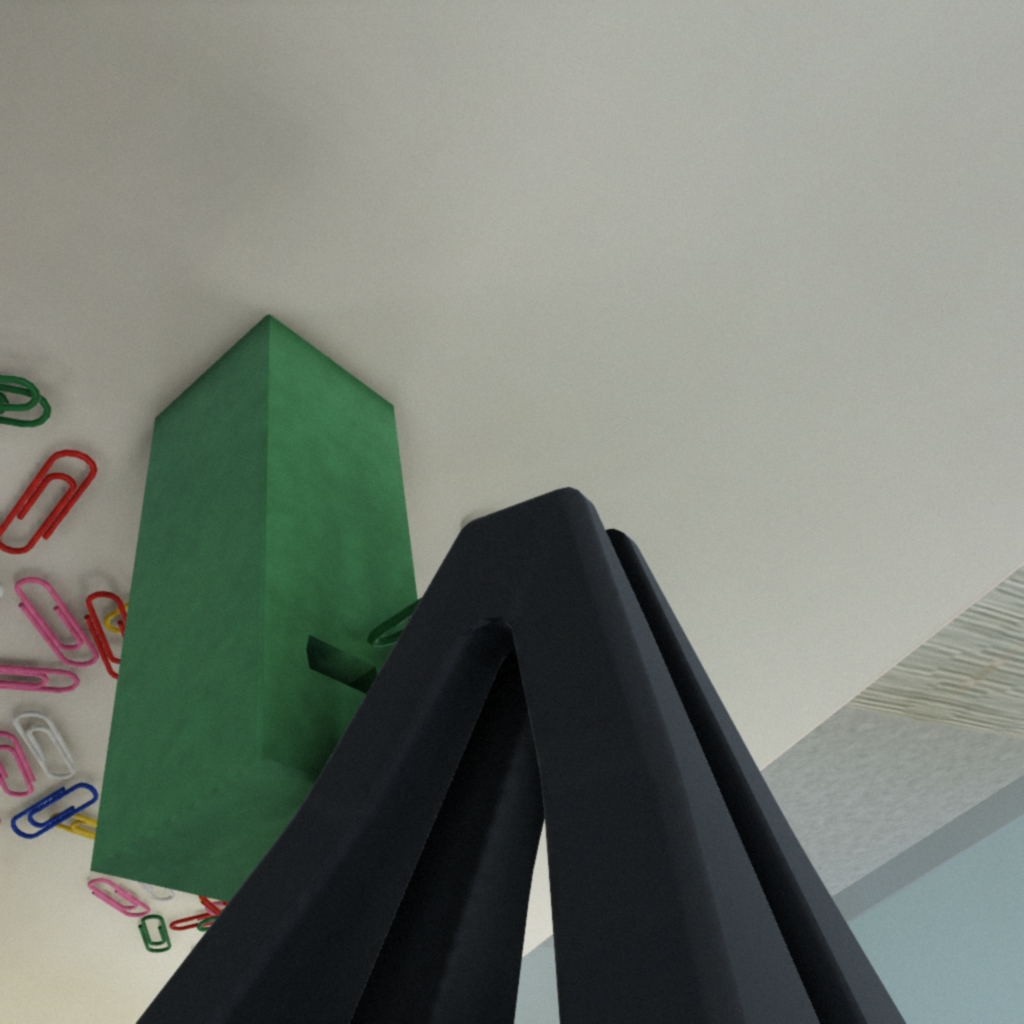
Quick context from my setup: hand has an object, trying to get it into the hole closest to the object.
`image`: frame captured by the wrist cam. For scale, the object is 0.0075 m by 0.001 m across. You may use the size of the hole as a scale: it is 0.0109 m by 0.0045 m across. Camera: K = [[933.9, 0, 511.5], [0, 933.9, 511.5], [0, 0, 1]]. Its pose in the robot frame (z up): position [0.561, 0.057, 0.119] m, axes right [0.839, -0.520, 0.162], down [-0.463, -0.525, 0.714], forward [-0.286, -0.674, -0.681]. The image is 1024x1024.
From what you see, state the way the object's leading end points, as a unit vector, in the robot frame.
[-1.00, -0.09, 0.01]
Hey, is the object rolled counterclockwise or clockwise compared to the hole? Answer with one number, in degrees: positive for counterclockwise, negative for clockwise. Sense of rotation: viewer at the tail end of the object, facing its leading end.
27
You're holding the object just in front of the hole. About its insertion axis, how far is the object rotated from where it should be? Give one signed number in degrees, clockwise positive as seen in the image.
-27°
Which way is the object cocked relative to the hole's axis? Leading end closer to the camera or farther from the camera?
closer
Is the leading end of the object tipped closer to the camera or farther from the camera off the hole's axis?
closer
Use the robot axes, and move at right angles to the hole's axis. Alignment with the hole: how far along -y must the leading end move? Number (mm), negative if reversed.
-2
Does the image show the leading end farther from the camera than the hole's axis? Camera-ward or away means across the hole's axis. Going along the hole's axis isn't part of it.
yes
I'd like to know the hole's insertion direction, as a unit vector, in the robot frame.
[-0.99, -0.14, 0.00]
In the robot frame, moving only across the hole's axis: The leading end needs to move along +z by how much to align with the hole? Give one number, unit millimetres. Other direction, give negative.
3
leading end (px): [374, 644]
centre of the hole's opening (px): [344, 667]
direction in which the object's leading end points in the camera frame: [-0.78, 0.52, 0.34]
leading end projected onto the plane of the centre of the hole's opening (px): [359, 654]
